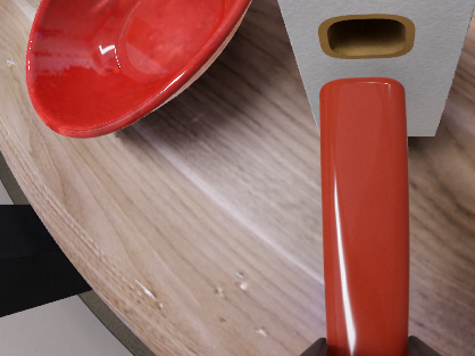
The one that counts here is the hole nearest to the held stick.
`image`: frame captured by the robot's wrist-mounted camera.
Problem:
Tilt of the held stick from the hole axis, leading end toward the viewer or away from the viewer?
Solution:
toward
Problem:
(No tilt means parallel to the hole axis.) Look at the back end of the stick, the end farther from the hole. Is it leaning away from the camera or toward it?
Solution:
Away
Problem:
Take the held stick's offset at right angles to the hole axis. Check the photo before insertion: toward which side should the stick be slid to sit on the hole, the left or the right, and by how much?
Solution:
The right, 2 mm
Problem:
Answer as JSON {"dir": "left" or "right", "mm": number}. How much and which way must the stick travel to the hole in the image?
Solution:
{"dir": "right", "mm": 2}
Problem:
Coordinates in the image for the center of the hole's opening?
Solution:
(366, 37)
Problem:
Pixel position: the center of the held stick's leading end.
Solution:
(362, 84)
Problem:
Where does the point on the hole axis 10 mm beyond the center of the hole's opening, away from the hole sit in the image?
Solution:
(368, 65)
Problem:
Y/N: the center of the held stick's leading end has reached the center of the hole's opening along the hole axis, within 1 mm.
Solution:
no
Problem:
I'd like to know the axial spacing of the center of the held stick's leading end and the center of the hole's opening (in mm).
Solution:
16 mm
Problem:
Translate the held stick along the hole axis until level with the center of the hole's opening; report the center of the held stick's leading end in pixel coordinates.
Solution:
(361, 38)
